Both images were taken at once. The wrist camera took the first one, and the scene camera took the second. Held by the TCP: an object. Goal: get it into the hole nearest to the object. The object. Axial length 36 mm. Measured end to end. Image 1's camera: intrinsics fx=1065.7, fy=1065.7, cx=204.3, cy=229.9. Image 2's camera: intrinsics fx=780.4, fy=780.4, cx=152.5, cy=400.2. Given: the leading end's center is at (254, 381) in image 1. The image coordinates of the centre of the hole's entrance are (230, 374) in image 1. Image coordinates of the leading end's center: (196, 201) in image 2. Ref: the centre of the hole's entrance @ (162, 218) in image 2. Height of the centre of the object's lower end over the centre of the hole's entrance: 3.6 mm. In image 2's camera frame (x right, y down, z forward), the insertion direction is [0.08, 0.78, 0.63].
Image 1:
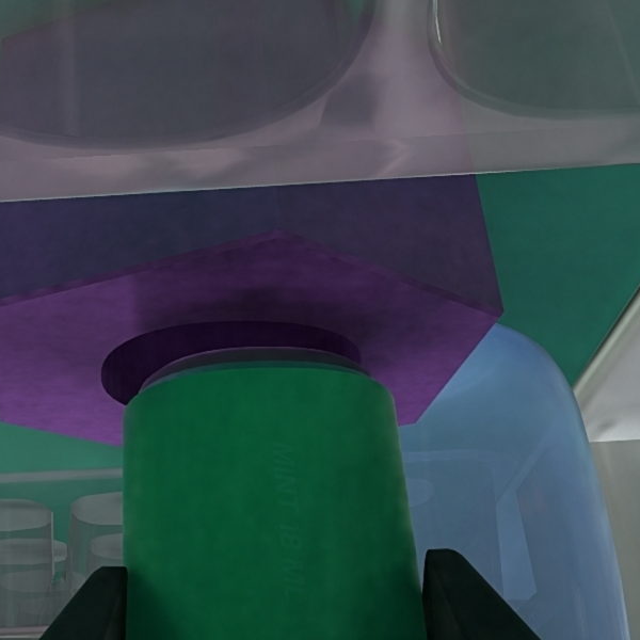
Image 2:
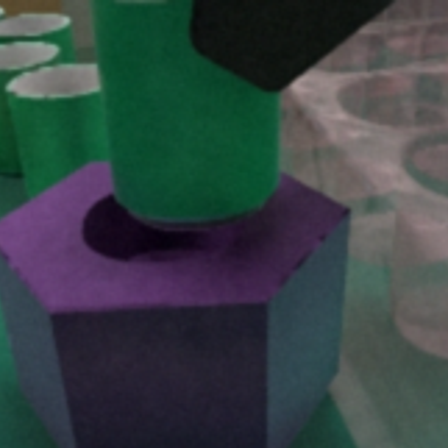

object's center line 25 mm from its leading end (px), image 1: (271, 605)
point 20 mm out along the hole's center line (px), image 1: (240, 538)
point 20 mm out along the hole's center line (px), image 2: (153, 105)
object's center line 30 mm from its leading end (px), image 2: (185, 15)
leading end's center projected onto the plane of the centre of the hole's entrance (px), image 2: (197, 220)
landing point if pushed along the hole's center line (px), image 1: (252, 352)
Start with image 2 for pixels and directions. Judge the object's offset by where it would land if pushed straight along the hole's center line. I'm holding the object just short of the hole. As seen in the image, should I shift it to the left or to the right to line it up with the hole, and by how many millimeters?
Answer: To the left, 6.1 mm
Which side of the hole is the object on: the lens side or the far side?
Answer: the lens side
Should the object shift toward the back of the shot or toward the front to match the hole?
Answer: Toward the back
